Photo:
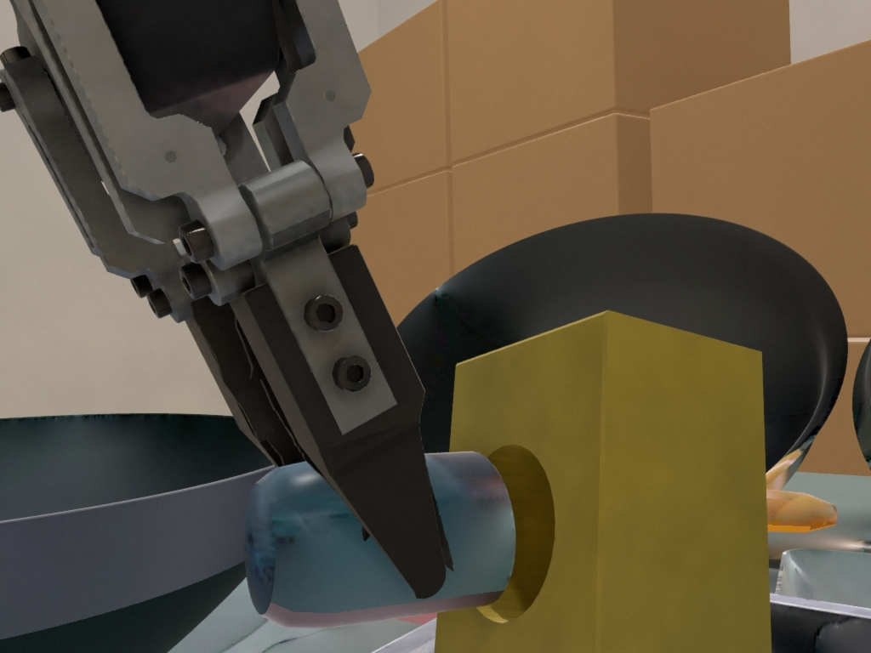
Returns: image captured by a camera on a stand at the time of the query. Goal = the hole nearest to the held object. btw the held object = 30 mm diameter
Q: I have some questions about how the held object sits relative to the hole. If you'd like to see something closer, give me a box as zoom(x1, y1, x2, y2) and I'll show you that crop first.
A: zoom(210, 243, 620, 653)
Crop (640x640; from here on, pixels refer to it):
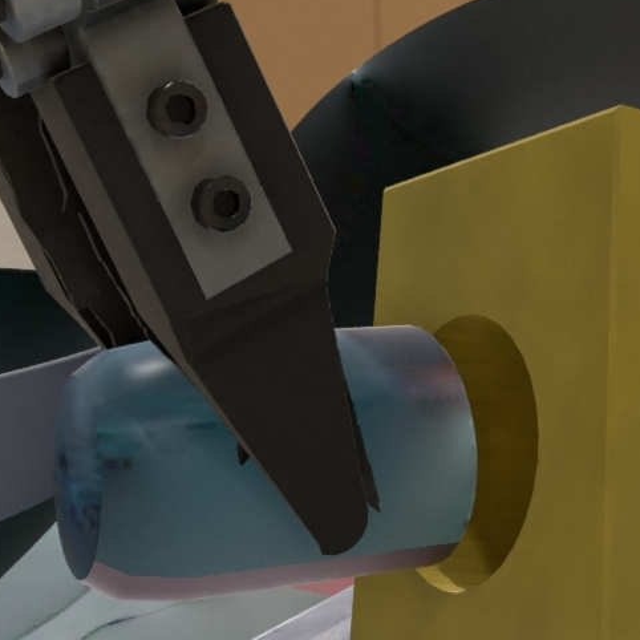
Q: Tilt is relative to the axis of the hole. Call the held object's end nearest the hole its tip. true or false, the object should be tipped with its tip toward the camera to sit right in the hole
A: false
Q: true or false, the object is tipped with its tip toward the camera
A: true
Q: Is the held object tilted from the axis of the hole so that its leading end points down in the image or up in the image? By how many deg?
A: 10° up
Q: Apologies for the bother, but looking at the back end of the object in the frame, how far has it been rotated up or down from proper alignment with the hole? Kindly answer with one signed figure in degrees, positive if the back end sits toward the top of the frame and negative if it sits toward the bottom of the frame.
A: -10°
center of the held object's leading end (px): (418,443)
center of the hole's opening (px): (457,449)
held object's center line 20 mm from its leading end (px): (274,457)
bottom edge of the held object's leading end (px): (425,564)
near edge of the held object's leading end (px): (479,451)
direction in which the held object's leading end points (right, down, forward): [0.90, 0.02, 0.43]
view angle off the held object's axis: 62°
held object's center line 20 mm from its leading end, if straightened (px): (278,426)
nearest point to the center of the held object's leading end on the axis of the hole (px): (419,445)
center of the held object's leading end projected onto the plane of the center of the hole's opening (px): (457,447)
